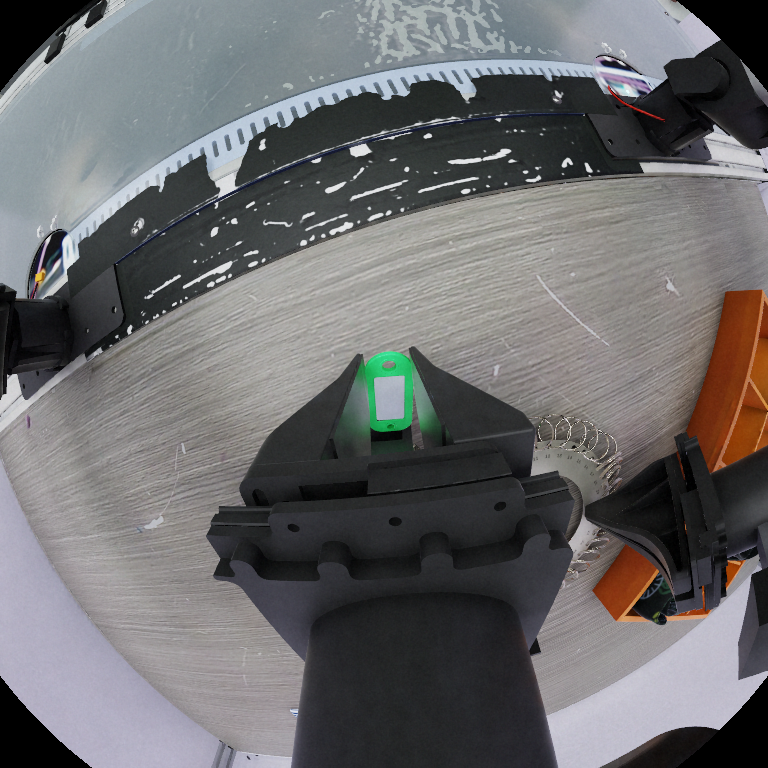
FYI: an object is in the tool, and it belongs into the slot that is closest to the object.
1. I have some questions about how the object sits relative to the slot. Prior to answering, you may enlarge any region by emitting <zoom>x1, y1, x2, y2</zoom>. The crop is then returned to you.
<zoom>340, 330, 490, 480</zoom>
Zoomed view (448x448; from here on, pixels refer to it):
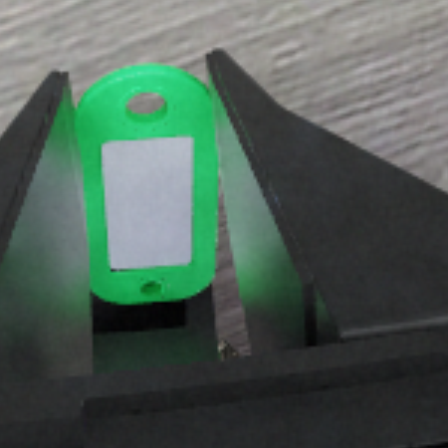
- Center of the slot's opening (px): (113, 316)
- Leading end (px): (151, 298)
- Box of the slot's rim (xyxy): [40, 299, 188, 333]
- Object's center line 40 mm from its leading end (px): (146, 120)
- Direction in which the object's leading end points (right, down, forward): [0.03, 0.75, 0.66]
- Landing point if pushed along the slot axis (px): (151, 316)
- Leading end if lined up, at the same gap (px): (112, 298)
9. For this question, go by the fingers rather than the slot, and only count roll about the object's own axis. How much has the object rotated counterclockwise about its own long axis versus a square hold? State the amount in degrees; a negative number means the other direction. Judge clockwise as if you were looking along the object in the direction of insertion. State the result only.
2
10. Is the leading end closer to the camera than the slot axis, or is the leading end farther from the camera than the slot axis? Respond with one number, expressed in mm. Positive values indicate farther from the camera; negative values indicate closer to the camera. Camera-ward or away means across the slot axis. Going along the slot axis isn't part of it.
-0.3
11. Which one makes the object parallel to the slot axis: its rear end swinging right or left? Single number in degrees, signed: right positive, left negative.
1
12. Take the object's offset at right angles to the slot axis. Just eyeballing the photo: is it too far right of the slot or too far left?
It's too far right.
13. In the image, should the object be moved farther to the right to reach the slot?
No
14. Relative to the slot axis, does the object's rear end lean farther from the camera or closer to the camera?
Farther
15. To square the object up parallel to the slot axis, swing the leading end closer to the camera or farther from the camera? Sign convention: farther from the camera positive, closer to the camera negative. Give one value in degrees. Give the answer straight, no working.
2
